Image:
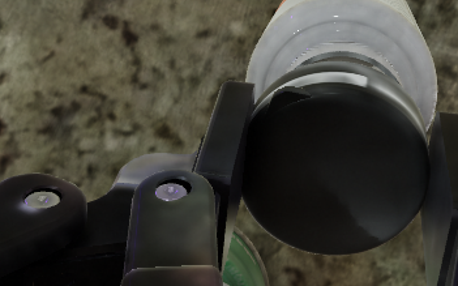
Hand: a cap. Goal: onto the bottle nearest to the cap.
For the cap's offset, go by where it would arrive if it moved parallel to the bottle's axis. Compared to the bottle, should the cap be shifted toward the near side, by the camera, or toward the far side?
Toward the near side, 3.5 mm.
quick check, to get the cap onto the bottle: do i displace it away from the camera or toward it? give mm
toward the camera, 3.5 mm
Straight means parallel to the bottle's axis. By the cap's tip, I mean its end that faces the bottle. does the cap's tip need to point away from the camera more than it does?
yes
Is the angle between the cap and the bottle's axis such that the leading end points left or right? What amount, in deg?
2 degrees right
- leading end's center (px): [336, 141]
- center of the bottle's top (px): [340, 119]
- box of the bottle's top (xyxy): [270, 51, 409, 185]
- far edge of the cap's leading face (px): [333, 217]
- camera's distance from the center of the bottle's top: 17.3 cm
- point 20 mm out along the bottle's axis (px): [338, 149]
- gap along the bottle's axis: 5.3 mm
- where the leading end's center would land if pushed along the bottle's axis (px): [337, 133]
